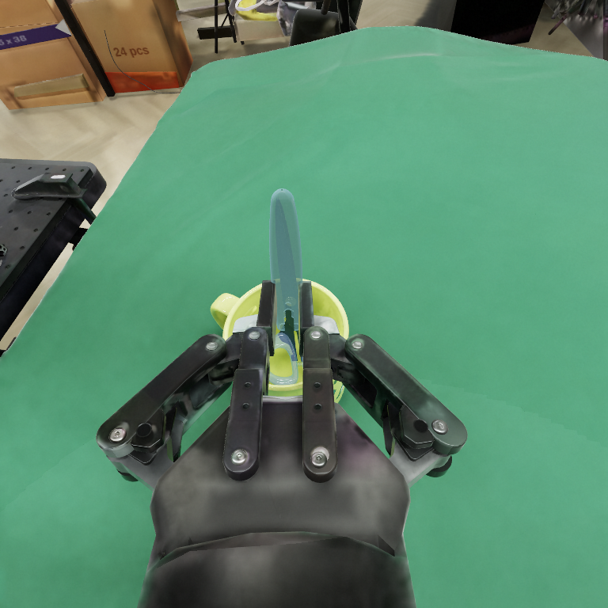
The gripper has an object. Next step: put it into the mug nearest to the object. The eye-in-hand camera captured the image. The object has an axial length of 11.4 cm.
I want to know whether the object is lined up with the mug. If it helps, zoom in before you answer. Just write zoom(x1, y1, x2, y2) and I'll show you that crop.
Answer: zoom(180, 230, 400, 450)
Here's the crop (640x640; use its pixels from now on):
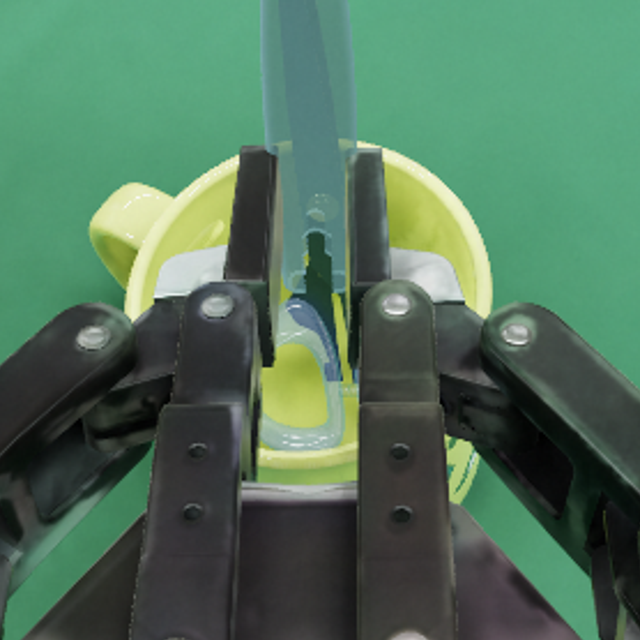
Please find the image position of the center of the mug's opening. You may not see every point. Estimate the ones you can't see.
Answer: (305, 285)
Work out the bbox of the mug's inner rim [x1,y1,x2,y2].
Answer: [136, 148, 477, 451]
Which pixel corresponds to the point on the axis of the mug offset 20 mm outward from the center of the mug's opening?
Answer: (292, 241)
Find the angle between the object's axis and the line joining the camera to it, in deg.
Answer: 29 degrees
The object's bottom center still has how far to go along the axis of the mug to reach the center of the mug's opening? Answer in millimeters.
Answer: 1.7 mm
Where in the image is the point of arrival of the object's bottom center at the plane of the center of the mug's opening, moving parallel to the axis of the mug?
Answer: (319, 285)
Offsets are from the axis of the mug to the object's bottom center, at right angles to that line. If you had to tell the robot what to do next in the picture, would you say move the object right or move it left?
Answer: I'd say move it left.
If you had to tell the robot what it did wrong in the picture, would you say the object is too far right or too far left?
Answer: I'd say it's too far right.
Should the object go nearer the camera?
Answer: No
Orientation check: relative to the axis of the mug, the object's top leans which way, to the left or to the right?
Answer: Right
